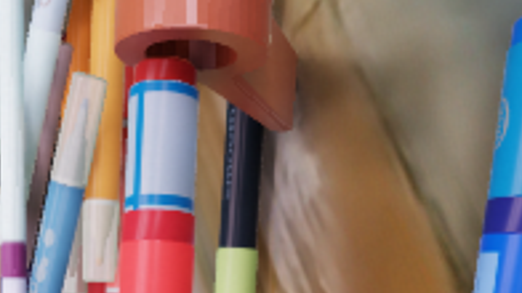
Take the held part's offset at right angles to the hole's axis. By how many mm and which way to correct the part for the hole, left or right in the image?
5.4 mm right
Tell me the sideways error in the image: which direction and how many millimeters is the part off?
Left, 5.4 mm
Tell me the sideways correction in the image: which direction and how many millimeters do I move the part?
Right, 5.4 mm
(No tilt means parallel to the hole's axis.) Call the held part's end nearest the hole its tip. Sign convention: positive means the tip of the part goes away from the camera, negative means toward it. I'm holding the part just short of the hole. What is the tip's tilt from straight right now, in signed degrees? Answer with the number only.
4
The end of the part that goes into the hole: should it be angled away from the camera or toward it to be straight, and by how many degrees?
Toward the camera, 4°
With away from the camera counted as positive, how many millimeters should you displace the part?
-5.5 mm
